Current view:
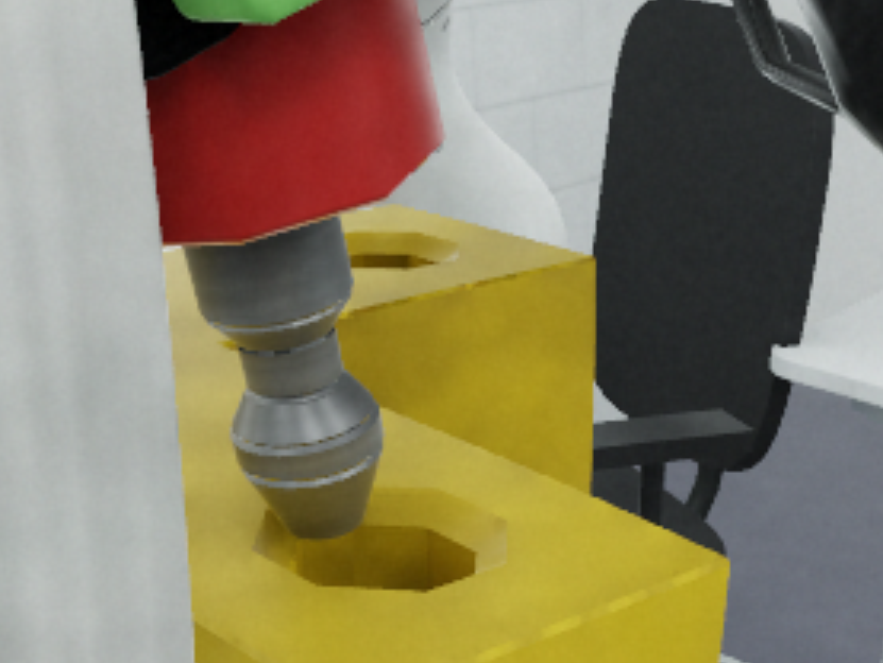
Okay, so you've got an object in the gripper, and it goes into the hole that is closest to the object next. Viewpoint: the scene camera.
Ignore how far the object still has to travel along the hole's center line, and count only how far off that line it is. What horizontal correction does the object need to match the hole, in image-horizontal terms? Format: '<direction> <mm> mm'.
right 3 mm
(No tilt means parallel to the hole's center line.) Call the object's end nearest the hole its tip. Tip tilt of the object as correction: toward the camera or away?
As correction, the tip should be tilted 5° toward the camera.
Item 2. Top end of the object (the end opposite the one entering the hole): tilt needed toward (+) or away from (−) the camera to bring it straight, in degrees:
-5°
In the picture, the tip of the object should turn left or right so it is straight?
left
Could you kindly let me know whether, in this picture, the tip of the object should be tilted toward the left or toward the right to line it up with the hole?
The tip should be tilted toward the left.
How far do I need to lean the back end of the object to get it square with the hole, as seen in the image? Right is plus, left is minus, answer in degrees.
9°
